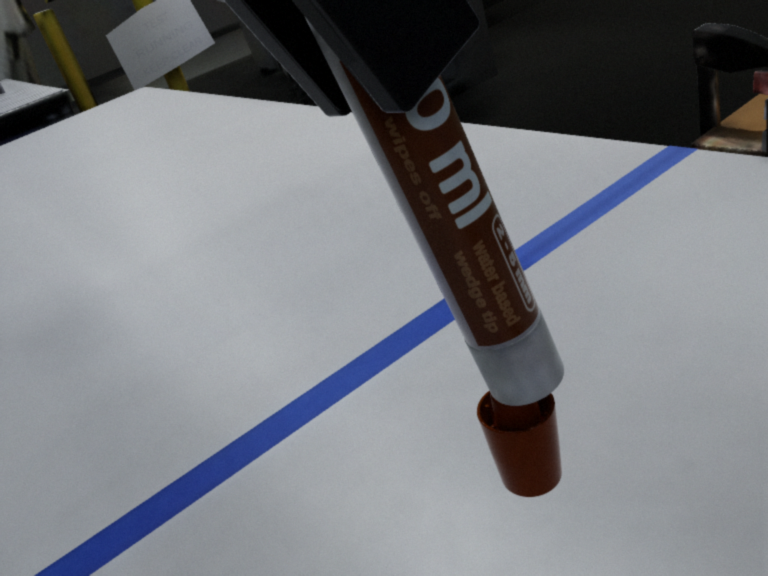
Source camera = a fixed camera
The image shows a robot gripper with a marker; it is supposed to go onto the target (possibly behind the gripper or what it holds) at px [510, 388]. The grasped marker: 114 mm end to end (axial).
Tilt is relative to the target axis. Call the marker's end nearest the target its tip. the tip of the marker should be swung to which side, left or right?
left
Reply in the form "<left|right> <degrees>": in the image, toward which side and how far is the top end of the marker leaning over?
left 9
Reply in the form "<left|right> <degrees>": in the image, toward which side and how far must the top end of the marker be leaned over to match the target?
right 9
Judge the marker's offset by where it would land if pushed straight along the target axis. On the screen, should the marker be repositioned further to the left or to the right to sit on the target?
It should be repositioned further to the left.
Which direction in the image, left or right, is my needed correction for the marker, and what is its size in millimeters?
Left, 4 mm
